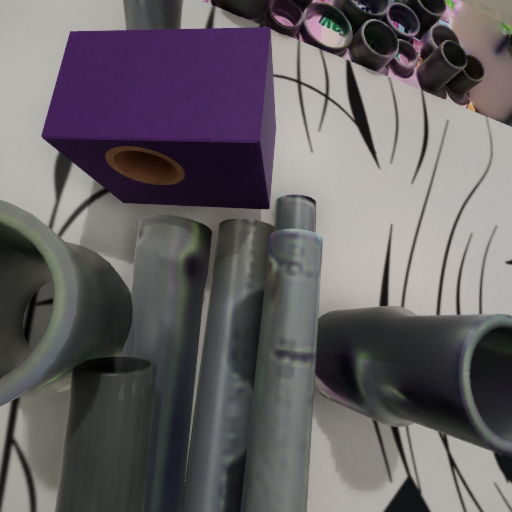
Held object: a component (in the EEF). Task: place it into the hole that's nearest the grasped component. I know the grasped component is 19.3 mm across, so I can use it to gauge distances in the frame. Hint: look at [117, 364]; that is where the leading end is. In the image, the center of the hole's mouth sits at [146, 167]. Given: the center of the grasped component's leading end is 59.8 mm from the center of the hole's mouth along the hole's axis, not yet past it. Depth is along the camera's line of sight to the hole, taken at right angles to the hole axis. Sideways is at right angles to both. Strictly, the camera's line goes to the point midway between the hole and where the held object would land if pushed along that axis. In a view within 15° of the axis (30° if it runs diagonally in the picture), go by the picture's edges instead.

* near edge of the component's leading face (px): [116, 374]
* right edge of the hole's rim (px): [177, 175]
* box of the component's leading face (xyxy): [73, 356, 157, 374]
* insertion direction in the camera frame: [0.09, -0.97, 0.23]
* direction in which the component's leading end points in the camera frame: [0.06, -0.99, 0.12]
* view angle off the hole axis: 64.5°
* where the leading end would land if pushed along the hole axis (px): [155, 151]
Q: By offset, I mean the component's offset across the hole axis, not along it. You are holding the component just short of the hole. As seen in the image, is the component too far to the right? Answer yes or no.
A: Yes
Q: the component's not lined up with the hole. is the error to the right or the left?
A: to the right
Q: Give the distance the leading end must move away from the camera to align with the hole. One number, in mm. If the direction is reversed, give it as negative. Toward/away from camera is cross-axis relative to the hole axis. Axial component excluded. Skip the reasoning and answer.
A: 12
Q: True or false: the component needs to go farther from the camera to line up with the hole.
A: True
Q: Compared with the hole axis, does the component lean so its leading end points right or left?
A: left
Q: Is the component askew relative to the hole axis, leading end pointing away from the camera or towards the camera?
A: towards
